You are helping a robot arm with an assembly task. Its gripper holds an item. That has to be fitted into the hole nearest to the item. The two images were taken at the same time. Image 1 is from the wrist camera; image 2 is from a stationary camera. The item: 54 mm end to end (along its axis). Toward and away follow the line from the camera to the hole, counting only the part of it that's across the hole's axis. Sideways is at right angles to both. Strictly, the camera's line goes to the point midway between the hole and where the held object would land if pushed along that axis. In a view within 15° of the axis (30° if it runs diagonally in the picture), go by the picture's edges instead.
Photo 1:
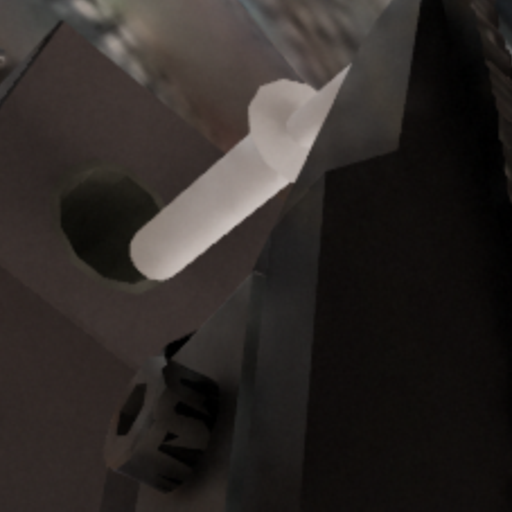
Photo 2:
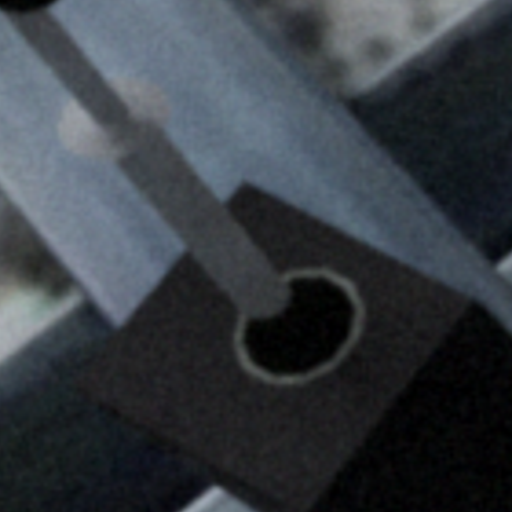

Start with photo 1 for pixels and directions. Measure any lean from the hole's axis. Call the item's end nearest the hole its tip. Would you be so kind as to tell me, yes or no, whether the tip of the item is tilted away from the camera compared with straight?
Yes
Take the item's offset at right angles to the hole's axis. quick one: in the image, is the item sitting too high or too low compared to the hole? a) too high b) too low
b
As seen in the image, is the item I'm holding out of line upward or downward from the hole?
downward
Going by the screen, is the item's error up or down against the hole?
The error is down on the screen.
